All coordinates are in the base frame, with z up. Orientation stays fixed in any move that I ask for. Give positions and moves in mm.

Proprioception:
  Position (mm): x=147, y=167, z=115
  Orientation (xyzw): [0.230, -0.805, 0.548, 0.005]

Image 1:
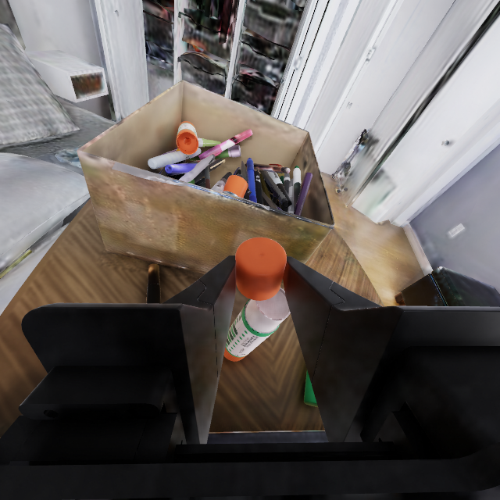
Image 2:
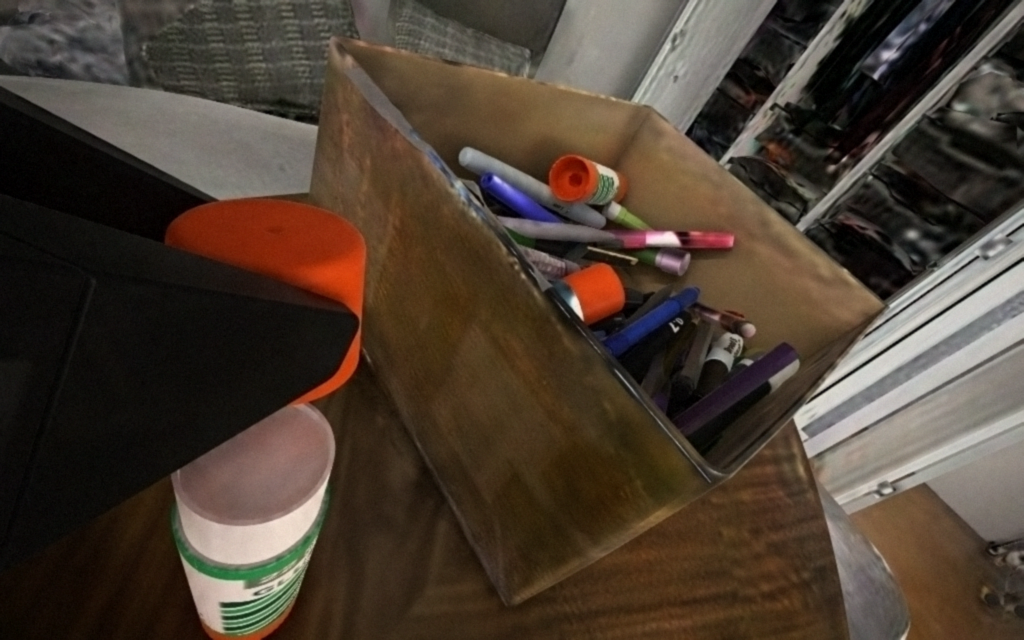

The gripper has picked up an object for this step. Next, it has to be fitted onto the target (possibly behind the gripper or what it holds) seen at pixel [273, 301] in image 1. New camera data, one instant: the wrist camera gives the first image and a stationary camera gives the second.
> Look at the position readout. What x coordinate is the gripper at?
147 mm
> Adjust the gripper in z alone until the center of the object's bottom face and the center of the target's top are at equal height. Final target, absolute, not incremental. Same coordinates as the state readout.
x=147, y=167, z=108
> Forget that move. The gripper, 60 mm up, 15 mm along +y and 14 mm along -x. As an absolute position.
x=133, y=182, z=175
